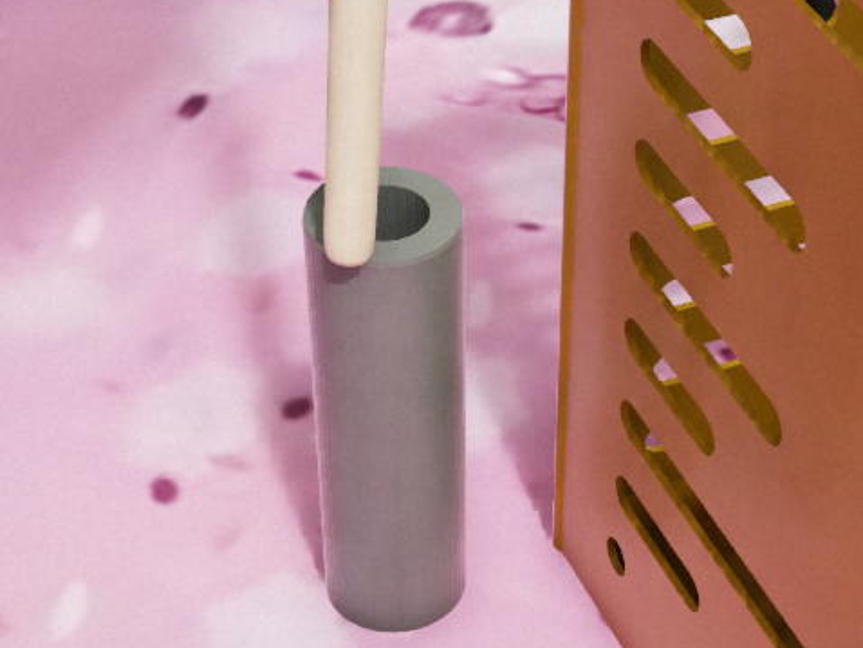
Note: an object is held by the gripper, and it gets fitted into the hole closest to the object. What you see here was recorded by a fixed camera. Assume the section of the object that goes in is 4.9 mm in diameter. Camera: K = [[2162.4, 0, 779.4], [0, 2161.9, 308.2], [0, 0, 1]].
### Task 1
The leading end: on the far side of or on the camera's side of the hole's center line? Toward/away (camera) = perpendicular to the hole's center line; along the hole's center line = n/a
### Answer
Camera's side

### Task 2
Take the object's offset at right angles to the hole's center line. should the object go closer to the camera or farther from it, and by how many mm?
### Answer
farther from the camera, 7.2 mm

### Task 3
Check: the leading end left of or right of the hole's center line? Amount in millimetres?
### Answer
3.3 mm left

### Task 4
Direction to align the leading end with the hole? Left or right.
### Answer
Right

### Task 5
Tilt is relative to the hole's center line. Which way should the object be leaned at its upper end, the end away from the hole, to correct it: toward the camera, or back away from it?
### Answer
Toward the camera

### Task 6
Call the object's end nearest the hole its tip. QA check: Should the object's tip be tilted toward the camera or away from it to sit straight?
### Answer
The tip should be tilted 6° away from the camera.
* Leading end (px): (348, 258)
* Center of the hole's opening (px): (383, 212)
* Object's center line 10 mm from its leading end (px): (352, 163)
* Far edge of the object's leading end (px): (348, 245)
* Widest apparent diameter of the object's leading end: 50 px
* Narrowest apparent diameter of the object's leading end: 26 px
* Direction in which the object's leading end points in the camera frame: [-0.14, 0.83, 0.54]

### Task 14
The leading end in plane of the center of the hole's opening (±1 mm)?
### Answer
Yes
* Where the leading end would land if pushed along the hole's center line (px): (348, 262)
